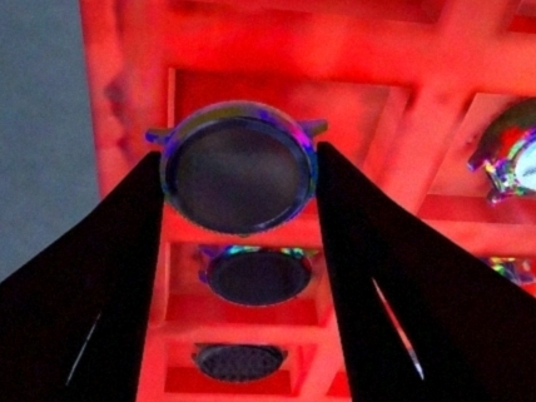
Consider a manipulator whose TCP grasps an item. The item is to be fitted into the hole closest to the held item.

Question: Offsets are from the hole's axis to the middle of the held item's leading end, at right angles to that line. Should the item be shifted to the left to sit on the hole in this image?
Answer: No
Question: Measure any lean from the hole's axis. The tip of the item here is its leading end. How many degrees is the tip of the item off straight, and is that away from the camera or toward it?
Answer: 8.1°, away from the camera
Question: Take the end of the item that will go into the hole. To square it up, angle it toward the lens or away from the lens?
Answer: Toward the lens
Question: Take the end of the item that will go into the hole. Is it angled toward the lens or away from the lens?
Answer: Away from the lens
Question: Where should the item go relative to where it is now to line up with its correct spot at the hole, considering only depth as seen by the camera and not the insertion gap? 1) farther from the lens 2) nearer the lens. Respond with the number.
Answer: 1
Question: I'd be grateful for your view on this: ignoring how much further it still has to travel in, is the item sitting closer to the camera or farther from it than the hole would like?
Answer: closer
